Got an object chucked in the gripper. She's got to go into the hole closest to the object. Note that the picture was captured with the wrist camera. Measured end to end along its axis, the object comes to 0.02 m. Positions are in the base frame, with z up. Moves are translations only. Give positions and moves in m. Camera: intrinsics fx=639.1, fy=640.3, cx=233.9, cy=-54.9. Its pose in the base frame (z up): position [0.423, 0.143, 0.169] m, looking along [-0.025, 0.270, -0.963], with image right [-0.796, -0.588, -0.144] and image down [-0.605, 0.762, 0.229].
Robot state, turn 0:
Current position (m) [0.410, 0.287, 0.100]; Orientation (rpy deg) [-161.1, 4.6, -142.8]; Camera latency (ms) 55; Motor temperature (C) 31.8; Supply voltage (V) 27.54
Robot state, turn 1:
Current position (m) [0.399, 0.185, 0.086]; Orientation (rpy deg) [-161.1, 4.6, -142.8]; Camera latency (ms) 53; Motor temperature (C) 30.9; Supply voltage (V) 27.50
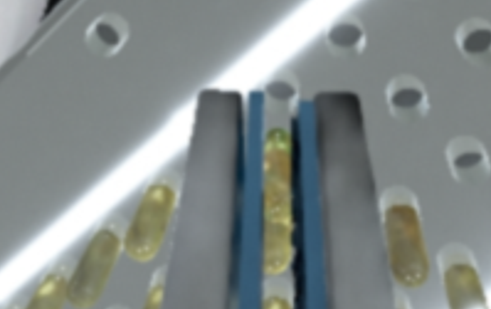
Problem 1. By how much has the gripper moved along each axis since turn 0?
[-0.011, -0.102, -0.014]
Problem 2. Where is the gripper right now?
[0.399, 0.185, 0.086]
